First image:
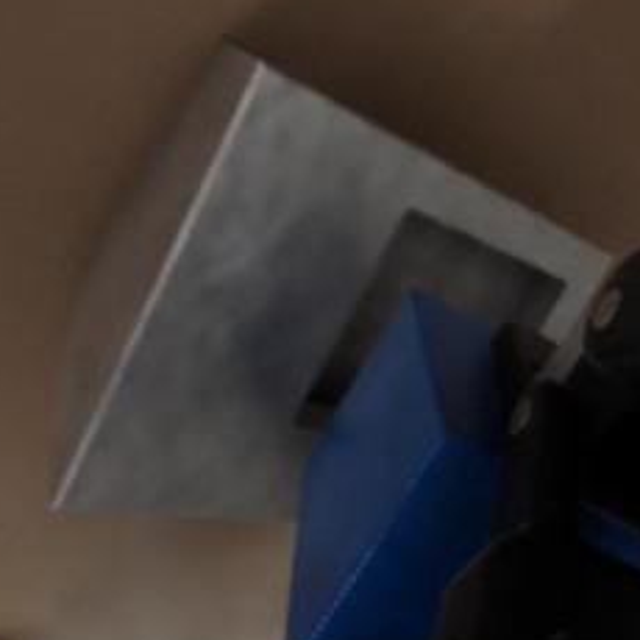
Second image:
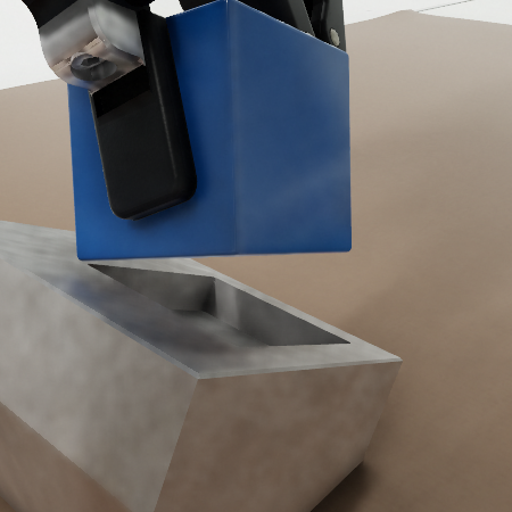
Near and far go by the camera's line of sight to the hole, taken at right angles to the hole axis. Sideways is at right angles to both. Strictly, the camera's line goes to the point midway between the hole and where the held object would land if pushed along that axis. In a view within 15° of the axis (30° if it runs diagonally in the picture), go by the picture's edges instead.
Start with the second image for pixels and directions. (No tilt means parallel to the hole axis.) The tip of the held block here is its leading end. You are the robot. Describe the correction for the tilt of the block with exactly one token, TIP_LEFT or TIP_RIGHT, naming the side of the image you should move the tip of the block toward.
TIP_LEFT
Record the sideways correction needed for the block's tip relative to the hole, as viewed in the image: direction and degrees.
Left, 20°
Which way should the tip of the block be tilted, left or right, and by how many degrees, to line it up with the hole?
Left, 20 degrees
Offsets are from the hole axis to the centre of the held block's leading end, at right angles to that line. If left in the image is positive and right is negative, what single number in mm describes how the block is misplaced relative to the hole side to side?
+5.2 mm
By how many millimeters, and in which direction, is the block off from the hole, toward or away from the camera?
10.0 mm toward the camera
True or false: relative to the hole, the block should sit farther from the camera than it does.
True
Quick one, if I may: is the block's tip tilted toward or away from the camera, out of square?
Toward
